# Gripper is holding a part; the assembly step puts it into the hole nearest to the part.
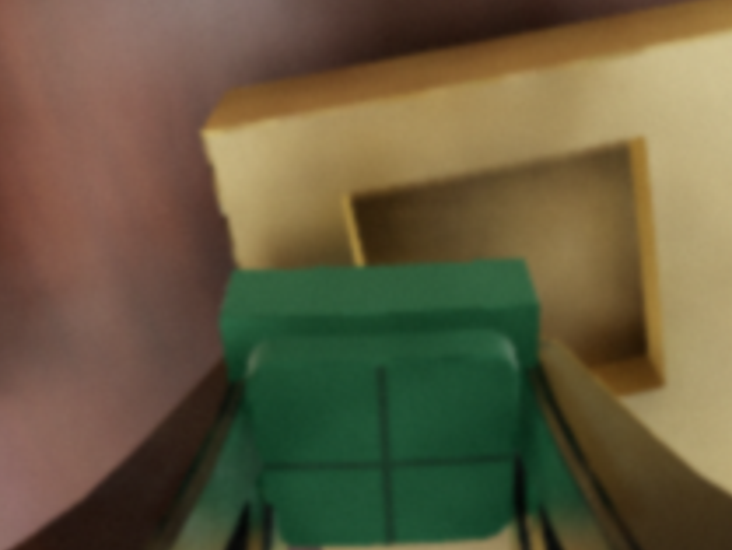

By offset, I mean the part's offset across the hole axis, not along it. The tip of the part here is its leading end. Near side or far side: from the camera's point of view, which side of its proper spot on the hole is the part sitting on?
Far side

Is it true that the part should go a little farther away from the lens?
No

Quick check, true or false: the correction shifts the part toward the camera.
True

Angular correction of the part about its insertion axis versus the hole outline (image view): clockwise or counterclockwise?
counterclockwise

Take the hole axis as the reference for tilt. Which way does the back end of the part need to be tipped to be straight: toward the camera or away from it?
The back end needs to be tipped toward the camera.

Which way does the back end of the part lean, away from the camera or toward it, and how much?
Away from the camera, 4 degrees.

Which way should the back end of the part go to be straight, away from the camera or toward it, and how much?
Toward the camera, 4 degrees.

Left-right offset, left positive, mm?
17.0 mm

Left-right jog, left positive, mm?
-17.0 mm
